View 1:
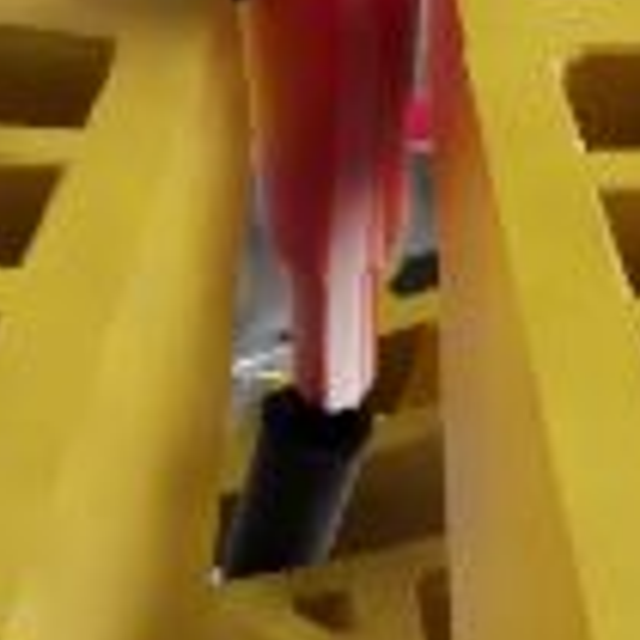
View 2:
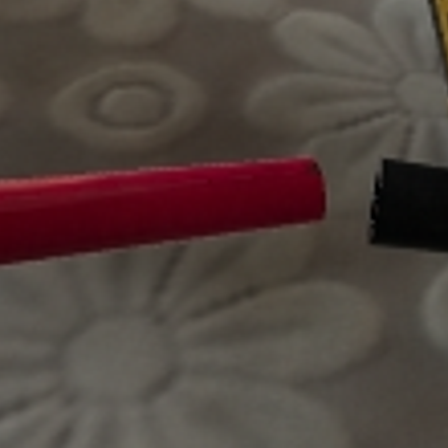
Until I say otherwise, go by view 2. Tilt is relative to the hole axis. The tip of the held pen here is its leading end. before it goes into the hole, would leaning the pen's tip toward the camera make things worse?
no
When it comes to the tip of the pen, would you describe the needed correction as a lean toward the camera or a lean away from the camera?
Toward
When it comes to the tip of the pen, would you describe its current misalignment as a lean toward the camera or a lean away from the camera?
Away
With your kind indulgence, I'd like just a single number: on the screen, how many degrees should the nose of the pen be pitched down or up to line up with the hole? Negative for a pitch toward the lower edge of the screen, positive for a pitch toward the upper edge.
-14°
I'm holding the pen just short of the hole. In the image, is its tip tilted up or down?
Up
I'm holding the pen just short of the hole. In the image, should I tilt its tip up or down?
Down
